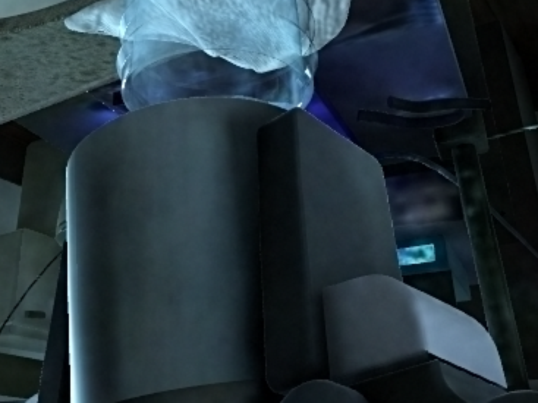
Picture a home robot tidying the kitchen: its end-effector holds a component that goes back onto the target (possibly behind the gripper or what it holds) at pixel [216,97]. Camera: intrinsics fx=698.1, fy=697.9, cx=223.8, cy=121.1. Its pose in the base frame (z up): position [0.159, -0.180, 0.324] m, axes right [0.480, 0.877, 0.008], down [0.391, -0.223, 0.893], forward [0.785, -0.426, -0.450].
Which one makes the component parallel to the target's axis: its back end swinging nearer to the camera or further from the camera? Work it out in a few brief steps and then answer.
If it were straight, the component would be seen about 67° from end-on
It's seen about 61° from end-on
Its back end leans 67 - 61 = 6° nearer to the camera, so its leading end points further from the camera
Answer: further
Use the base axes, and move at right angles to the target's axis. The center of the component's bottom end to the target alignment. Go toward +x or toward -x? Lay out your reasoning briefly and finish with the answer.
Move to the right ≈ 3.5 mm, along [0.50, 0.87, 0.00]
Move further from the camera ≈ 1.6 mm, along [0.87, -0.50, 0.00]
x: 3.5 × 0.5 + 1.6 × 0.87 = 3.1 mm
Answer: +x
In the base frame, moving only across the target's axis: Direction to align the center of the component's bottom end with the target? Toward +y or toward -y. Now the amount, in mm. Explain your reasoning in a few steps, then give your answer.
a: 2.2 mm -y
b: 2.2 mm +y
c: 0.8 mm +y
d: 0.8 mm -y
Move to the right ≈ 3.5 mm, along [0.50, 0.87, 0.00]
Move further from the camera ≈ 1.6 mm, along [0.87, -0.50, 0.00]
y: 3.5 × 0.87 + 1.6 × -0.5 = 2.2 mm
Answer: b
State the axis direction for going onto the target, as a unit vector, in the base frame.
[0.00, 0.00, -1.00]
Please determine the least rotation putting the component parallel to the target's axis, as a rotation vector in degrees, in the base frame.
[8, 2, 0]
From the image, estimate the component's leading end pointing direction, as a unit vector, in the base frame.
[0.04, -0.13, -0.99]
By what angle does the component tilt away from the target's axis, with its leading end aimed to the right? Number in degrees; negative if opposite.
-6
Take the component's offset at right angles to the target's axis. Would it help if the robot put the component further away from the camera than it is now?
Yes
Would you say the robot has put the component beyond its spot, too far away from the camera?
No
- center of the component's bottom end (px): [196, 166]
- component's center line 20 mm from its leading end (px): [208, 281]
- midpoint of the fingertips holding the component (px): [215, 193]
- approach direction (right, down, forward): [-0.01, -0.89, 0.45]
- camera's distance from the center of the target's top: 12.5 cm
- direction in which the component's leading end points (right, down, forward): [-0.11, -0.84, 0.53]
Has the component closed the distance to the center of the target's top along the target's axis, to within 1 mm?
no
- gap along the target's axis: 14.1 mm
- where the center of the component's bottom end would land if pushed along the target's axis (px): [197, 93]
